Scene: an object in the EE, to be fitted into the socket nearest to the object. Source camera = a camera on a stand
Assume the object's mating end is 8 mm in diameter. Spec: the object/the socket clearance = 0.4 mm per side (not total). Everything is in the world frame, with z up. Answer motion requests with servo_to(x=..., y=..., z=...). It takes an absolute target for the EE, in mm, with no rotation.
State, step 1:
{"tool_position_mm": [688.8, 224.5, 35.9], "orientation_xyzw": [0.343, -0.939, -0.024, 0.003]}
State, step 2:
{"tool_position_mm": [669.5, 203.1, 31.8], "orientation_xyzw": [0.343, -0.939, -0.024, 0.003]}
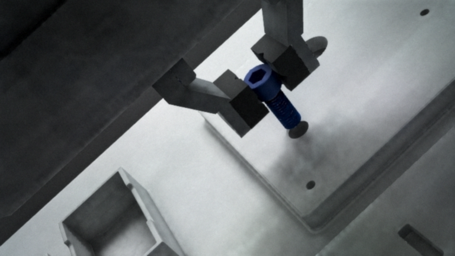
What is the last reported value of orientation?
[0.343, -0.939, -0.024, 0.003]
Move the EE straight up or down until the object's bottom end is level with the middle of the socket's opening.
servo_to(x=669.5, y=203.1, z=29.6)
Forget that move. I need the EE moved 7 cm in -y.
servo_to(x=669.5, y=133.1, z=31.8)
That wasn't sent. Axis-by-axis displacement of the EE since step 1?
[-19.3, -21.4, -4.1]
